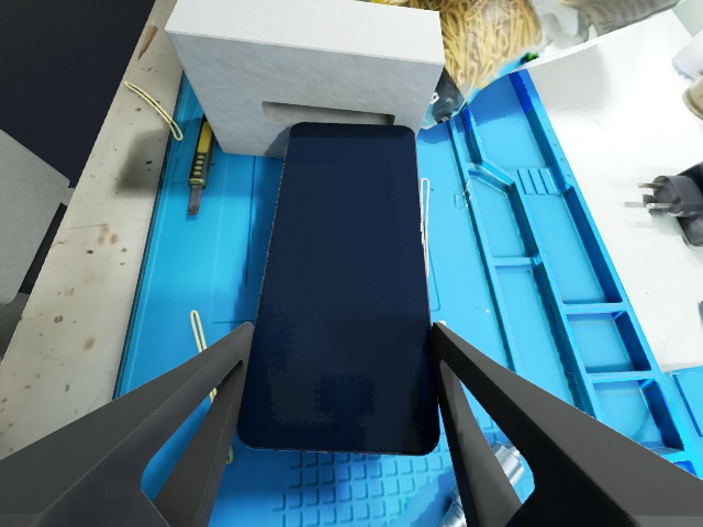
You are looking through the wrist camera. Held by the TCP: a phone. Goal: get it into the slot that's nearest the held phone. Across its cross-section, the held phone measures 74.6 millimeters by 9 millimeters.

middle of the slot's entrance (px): (329, 117)
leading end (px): (352, 128)
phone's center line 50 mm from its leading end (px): (349, 194)
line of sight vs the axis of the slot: 41°
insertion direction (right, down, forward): [0.04, -0.93, 0.36]
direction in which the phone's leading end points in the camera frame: [0.04, -0.91, 0.41]
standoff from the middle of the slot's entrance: 4.7 mm
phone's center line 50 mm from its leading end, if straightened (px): (349, 197)
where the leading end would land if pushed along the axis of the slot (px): (353, 122)
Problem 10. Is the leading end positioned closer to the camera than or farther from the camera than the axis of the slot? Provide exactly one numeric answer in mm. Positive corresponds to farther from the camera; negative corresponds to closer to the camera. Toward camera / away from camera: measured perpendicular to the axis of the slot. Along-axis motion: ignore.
1.7
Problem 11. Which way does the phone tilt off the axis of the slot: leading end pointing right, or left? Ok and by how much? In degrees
0°
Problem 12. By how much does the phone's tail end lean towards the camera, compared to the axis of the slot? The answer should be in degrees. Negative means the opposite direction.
3
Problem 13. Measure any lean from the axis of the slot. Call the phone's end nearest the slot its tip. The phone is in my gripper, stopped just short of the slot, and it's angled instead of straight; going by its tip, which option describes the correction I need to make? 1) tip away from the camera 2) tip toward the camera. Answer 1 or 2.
2
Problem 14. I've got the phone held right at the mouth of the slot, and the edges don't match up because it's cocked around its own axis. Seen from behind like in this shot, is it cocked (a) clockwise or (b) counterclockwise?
b
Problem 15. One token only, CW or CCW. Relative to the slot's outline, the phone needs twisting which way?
CW
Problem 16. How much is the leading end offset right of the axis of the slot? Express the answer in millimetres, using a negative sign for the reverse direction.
14.7
